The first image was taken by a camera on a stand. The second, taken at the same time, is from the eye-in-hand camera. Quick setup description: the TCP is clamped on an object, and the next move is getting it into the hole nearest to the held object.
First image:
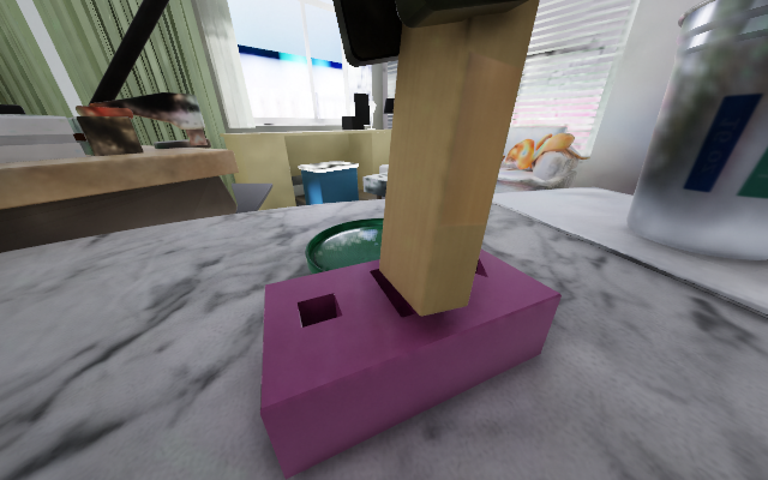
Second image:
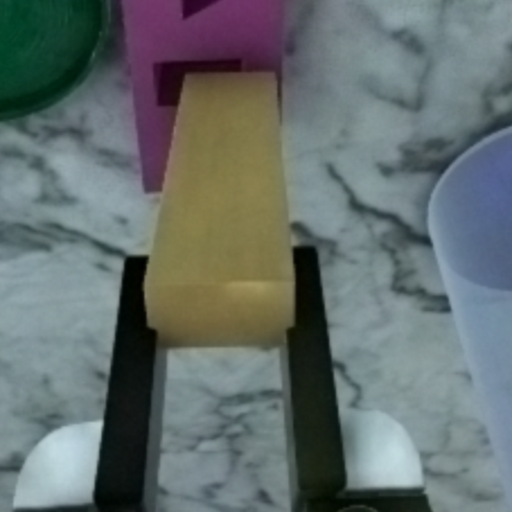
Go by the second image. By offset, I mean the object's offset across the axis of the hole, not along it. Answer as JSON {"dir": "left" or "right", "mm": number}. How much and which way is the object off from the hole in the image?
{"dir": "right", "mm": 8.9}

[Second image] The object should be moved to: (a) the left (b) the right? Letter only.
a

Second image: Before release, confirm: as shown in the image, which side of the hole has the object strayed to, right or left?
Right

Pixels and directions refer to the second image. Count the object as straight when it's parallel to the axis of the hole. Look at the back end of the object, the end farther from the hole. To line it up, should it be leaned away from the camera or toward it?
Away

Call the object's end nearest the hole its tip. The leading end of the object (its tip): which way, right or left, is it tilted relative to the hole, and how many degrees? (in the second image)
Right, 3.1°

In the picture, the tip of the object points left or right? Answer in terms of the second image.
right
